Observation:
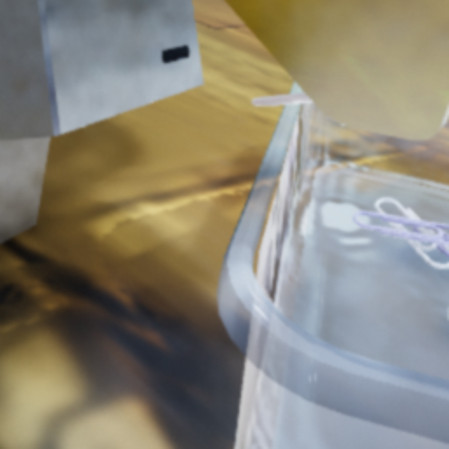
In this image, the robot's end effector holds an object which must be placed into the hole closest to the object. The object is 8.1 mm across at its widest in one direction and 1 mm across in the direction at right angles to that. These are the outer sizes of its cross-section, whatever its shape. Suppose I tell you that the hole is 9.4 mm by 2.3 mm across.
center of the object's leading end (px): [254, 102]
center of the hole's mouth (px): [176, 54]
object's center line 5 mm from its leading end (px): [282, 100]
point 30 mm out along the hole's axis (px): [335, 34]
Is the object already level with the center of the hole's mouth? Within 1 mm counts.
no
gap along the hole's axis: 17.0 mm
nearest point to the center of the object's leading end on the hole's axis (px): [262, 43]
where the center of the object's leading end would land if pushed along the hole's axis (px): [164, 110]
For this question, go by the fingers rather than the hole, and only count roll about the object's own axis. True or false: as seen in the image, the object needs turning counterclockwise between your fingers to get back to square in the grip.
True
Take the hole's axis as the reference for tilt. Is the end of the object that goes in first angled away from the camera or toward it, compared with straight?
away
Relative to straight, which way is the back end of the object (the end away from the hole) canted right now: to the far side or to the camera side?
Camera side
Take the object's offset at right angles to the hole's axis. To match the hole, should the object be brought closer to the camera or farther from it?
Farther
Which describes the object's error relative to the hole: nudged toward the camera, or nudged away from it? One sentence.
It's nudged toward the camera.
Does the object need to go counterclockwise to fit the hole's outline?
Yes
